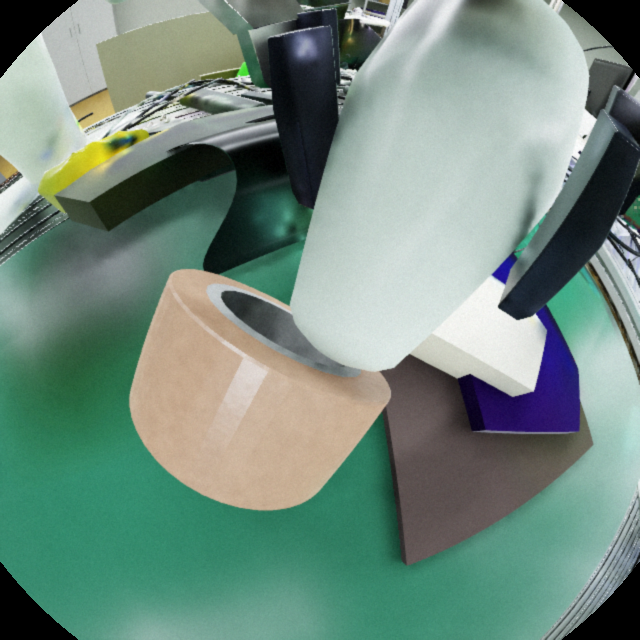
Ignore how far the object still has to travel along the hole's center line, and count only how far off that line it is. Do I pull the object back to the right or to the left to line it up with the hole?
left

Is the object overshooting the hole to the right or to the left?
right

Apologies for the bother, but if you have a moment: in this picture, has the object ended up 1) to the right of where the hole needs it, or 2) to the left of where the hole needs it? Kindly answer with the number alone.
1

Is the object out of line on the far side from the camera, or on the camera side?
On the camera side, 16.0 mm.

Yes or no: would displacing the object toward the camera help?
No

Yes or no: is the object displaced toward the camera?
Yes
